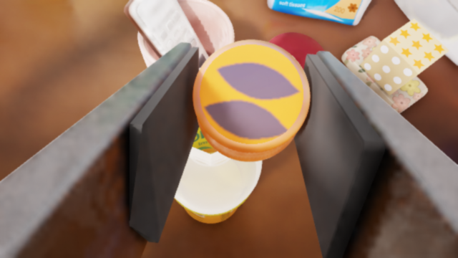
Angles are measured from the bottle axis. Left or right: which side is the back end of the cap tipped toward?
Left
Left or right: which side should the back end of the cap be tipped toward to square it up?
Right
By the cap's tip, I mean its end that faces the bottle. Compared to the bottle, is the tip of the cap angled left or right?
Right.
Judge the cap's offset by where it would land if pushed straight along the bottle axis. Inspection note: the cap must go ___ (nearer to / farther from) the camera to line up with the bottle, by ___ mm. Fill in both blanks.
Farther from, 4.1 mm
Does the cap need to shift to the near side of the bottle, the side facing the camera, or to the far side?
far
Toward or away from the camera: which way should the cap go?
Away from the camera
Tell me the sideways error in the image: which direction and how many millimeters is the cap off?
Right, 13.4 mm
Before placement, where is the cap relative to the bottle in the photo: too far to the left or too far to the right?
It's too far to the right.
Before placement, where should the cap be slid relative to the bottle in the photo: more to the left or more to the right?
It should be slid more to the left.
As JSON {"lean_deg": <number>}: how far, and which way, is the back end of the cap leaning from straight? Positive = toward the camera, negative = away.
{"lean_deg": 10}
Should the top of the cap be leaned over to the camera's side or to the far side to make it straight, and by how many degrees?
To the far side, 10 degrees.
